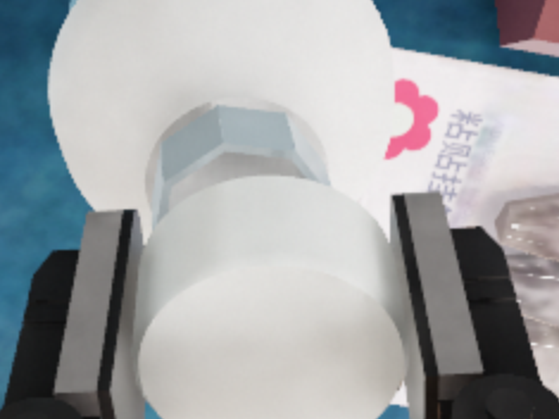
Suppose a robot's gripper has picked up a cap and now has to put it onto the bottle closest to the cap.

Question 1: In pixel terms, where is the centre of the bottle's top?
[243, 224]

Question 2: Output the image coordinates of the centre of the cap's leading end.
[266, 279]

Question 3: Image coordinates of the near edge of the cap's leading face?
[248, 176]

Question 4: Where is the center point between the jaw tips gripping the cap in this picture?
[268, 278]

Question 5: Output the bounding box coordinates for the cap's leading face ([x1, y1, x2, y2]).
[139, 175, 395, 372]

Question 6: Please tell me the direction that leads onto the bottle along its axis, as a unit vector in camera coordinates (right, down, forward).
[-0.06, -0.46, 0.89]

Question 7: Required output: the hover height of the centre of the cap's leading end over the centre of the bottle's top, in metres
0.0274 m

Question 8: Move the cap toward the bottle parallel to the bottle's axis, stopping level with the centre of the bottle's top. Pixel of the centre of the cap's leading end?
[249, 183]

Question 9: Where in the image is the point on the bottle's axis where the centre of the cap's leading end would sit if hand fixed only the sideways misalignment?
[260, 324]

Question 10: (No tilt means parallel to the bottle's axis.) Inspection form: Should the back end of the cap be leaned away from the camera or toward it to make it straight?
The back end should be leaned 6° toward the camera.

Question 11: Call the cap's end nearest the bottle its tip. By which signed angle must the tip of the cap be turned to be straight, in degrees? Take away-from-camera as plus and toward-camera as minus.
+6°

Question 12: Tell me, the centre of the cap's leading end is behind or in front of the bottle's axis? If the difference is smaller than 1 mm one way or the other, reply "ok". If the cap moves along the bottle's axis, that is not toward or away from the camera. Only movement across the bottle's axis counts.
In front

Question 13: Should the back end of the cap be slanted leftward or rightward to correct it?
It should be slanted rightward.

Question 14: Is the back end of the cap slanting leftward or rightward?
It slants leftward.
